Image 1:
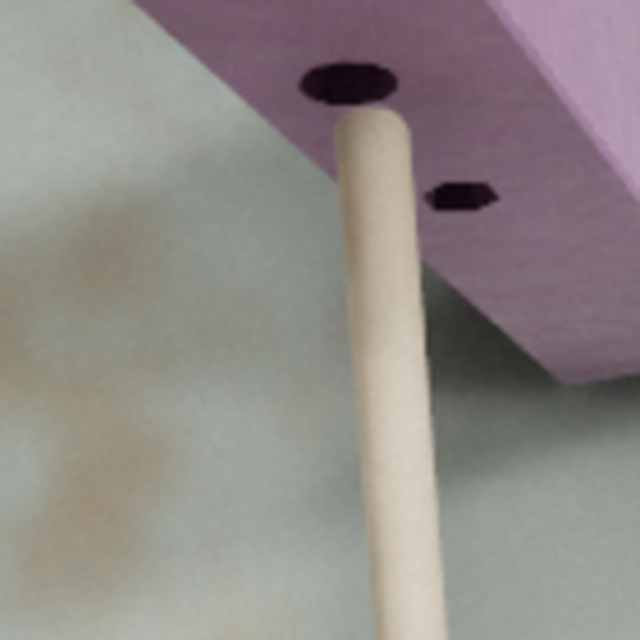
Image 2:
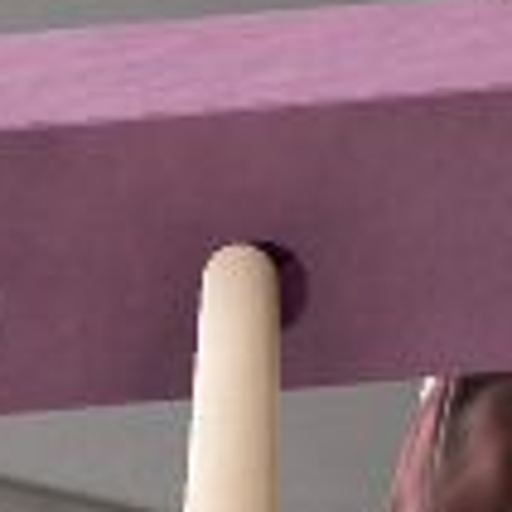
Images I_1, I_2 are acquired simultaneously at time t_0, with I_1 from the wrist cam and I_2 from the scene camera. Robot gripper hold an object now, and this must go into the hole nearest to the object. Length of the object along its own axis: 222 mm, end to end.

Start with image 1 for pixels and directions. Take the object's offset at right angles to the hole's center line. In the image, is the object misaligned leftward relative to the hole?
No
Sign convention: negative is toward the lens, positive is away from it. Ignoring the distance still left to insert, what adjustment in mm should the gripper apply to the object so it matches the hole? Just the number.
1.5
